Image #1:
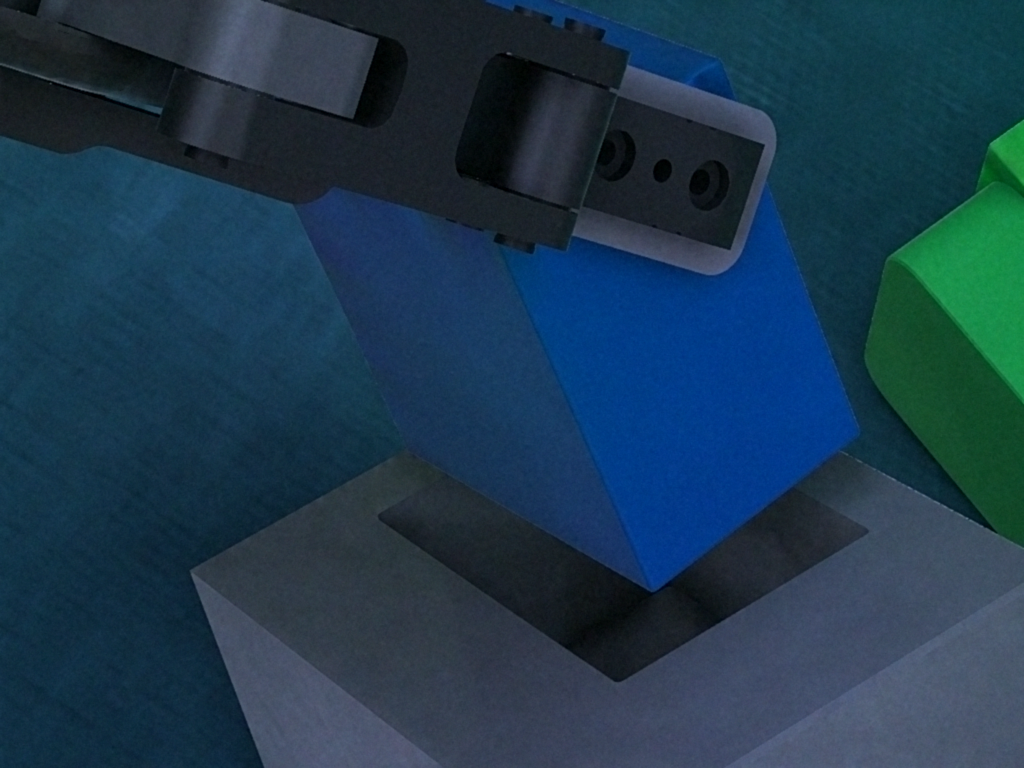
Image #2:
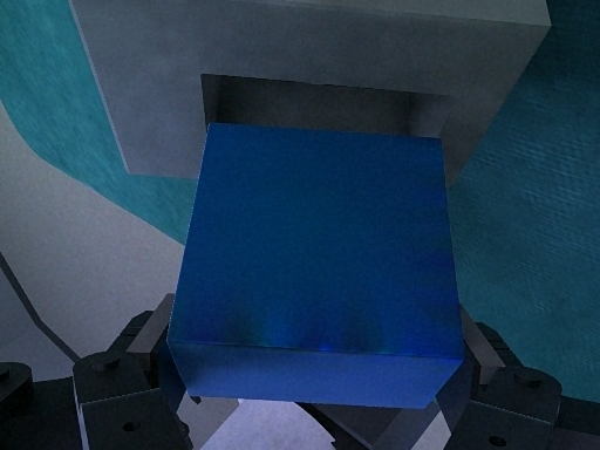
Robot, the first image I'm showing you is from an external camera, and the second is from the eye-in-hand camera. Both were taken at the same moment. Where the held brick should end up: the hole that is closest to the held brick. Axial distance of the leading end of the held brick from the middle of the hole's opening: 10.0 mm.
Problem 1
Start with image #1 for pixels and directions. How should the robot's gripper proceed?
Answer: Swing the held brick's back end 5° right and 3° farther from the camera, pivoting on its leading end. Roll it 2° clockwise, as seen from its back end. Shift the held brick 5.2 mm left and 3.2 mm closer to the camera. Then push it straight in.

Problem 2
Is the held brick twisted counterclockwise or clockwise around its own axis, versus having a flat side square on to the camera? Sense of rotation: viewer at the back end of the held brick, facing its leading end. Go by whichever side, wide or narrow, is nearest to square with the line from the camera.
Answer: counterclockwise
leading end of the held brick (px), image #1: (626, 444)
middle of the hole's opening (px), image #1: (612, 523)
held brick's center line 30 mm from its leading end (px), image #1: (554, 276)
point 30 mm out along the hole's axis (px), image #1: (557, 346)
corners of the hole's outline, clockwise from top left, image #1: (372, 516), (607, 383), (872, 531), (617, 684)
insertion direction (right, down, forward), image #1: [0.27, 0.84, 0.47]
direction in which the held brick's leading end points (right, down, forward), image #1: [0.35, 0.78, 0.52]
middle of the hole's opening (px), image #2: (321, 133)
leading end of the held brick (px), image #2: (320, 173)
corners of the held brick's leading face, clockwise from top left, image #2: (208, 121), (443, 136), (412, 216), (218, 204)
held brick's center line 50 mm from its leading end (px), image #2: (316, 330)
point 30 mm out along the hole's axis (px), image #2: (319, 223)
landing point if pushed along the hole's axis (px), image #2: (321, 145)
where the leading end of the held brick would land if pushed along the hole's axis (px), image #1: (643, 502)

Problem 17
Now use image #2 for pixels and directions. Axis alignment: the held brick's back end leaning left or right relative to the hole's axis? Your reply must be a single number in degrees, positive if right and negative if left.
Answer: 0

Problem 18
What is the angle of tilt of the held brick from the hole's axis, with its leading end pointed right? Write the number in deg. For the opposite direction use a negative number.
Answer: 0
